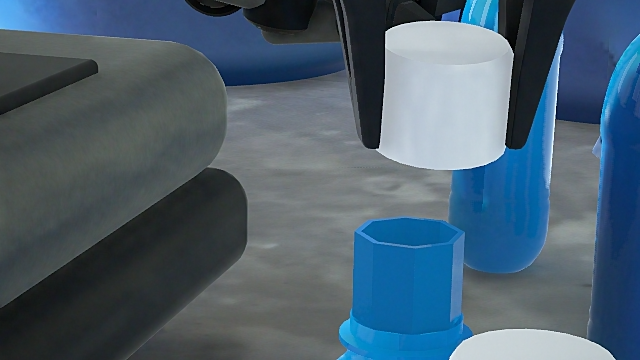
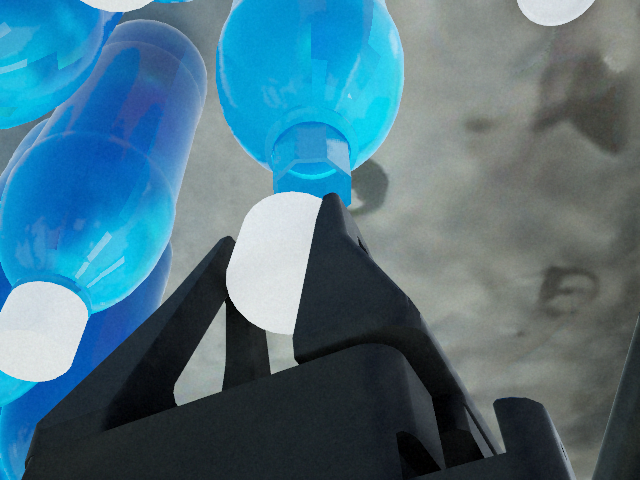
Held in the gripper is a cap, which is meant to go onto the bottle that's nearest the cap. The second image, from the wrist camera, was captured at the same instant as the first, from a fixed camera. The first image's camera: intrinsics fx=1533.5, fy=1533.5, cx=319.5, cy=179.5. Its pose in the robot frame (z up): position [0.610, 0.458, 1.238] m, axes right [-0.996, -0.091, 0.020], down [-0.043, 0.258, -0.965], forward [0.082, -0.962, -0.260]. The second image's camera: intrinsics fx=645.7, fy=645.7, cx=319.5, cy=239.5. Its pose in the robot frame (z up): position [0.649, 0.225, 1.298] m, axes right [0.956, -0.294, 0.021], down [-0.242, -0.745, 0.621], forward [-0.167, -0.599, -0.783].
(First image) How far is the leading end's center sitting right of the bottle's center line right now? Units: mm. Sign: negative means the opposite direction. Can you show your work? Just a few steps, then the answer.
Leading end at (437, 141), bottle at (409, 231)
Gap along the axis ≈ 21.5 mm
Pushed straight on, it lands at (434, 232)
Its miss has a component of 24.5 px right
Scale that way ≈ 4.33 px/mm
Offset = 24.5 / 4.33 = 5.7 mm
So: +5.7

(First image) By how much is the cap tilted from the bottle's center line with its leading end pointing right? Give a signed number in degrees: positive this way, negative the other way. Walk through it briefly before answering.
Leading end at (437, 141)
20 mm back along its center line: (443, 59)
If it were straight, that would be at (441, 55)
The difference has a component of 2.3 px right
At about 4.5 px/mm, that's 2.3 / 4.5 = 0.5 mm
Its tail end leans asin(0.5 / 20) = 1° that way, so its leading end points left
So: -1

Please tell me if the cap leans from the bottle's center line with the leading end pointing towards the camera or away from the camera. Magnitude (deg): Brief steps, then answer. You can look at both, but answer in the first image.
Leading end at (437, 141)
20 mm back along its center line: (443, 59)
If it were straight, that would be at (441, 55)
The difference has a component of 2.8 px towards the camera
At about 0.81 px/mm, that's 2.8 / 0.81 = 3.5 mm
Its tail end leans asin(3.5 / 20) = 10° that way, so its leading end points away from the camera
So: away, 10°

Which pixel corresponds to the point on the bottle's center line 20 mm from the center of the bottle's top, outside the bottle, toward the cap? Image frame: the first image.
(412, 147)

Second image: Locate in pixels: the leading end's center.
(294, 241)

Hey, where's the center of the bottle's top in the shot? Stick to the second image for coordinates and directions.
(312, 191)

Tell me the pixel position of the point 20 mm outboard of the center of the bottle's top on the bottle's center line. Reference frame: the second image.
(313, 232)

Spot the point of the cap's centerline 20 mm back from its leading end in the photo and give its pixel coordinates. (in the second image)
(287, 280)

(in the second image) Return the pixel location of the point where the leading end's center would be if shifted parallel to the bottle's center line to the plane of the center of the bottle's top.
(295, 197)
